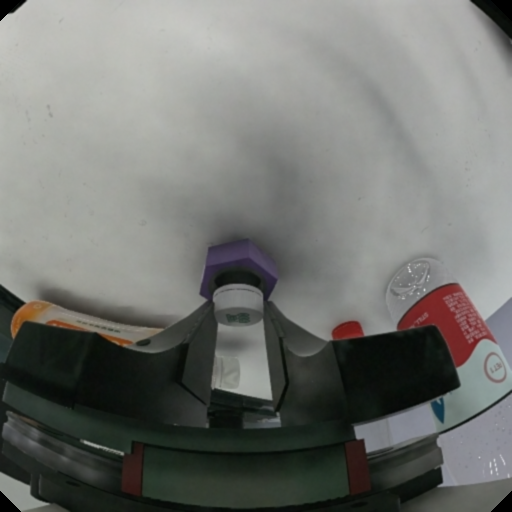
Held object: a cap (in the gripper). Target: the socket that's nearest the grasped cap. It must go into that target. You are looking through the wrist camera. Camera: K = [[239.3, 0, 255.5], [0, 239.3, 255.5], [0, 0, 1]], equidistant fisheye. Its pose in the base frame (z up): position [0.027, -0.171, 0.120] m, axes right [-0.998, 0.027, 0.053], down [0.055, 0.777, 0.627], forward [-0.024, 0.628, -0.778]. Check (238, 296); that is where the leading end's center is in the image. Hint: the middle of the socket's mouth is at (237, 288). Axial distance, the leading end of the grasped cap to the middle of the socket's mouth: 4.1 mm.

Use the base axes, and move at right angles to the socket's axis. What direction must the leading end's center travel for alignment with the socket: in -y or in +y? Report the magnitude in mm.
3.3 mm -y

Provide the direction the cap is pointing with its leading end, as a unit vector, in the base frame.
[-0.02, -0.22, -0.97]

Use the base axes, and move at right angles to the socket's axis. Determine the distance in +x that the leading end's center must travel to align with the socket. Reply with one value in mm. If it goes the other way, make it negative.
0.1

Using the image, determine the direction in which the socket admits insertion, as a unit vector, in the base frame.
[0.00, 0.00, -1.00]

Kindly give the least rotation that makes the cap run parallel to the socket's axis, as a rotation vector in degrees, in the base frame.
[13, -1, 0]

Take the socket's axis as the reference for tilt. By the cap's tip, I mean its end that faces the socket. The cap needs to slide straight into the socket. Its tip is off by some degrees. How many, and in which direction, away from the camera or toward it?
13 degrees, toward the camera.

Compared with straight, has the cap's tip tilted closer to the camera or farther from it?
Closer to the camera.

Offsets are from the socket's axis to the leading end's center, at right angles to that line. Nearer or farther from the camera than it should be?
farther

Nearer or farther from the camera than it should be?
farther
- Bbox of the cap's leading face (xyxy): [213, 283, 262, 307]
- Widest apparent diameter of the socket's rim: 50 px
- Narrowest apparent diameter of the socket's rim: 35 px
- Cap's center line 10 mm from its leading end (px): (238, 311)
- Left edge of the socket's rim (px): (212, 287)
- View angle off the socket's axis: 46°
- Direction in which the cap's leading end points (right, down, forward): [-0.03, -0.79, 0.62]
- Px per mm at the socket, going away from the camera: 1.1
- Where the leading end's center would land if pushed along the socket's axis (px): (238, 291)
